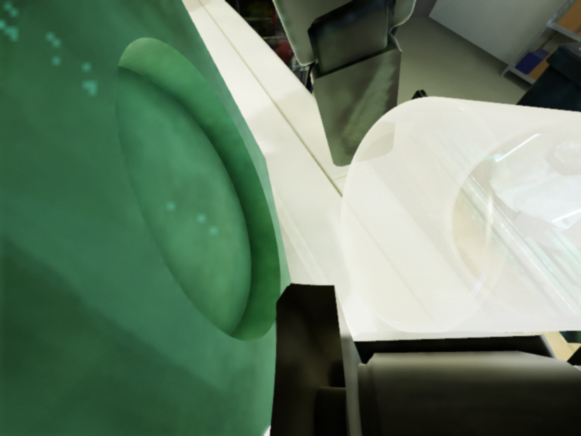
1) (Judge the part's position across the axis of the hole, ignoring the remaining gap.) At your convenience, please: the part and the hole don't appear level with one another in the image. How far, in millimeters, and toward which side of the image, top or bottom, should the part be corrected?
Toward the top, 16.2 mm
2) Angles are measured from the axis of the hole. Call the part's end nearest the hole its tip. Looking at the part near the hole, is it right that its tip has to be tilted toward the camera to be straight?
No
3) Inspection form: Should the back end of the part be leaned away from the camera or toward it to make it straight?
The back end should be leaned 15.9° toward the camera.
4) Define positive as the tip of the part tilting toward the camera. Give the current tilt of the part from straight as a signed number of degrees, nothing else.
15.9
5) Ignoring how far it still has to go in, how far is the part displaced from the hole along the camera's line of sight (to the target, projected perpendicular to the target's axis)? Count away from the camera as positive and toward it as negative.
+10.0 mm
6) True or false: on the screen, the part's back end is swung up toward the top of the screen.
False
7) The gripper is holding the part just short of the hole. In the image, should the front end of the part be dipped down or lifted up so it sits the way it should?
down
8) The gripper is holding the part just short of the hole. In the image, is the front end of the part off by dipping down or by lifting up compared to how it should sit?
up
